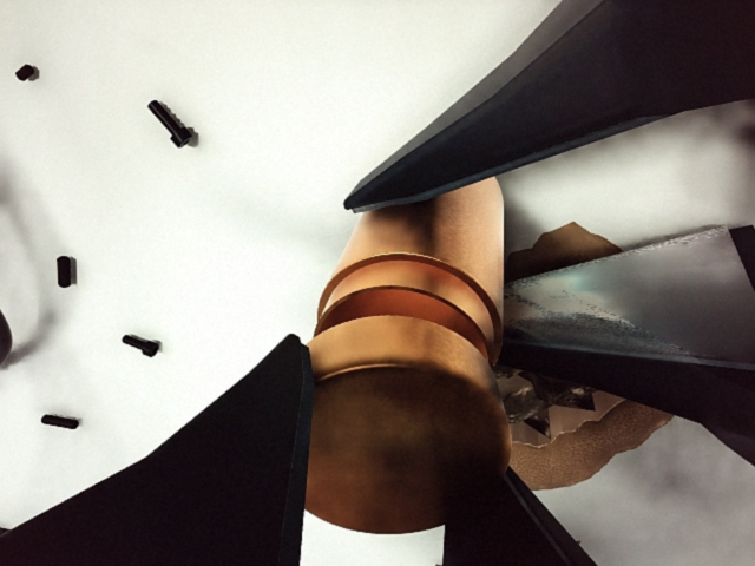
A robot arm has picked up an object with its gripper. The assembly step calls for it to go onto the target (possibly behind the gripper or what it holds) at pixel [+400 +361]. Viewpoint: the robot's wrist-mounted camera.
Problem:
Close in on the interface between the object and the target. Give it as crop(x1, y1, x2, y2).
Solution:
crop(240, 170, 590, 520)
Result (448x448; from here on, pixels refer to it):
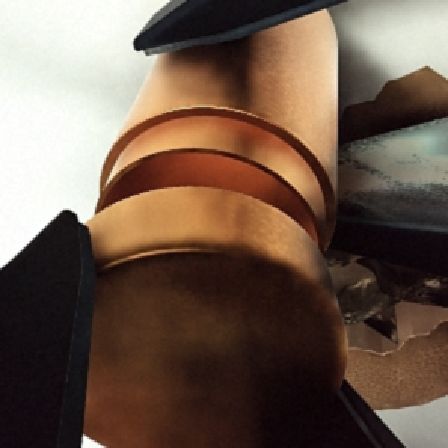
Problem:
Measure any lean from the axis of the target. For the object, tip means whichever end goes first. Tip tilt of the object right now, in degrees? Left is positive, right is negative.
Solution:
+10°
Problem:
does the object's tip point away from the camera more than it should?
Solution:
yes
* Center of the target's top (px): [205, 245]
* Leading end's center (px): [190, 303]
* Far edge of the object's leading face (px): [169, 398]
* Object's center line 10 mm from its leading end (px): [191, 368]
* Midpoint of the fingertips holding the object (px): [187, 302]
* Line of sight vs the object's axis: 42 degrees
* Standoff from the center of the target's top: 10 mm
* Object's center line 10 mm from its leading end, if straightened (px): [173, 371]
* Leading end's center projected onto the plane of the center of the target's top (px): [203, 247]
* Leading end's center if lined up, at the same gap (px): [191, 301]
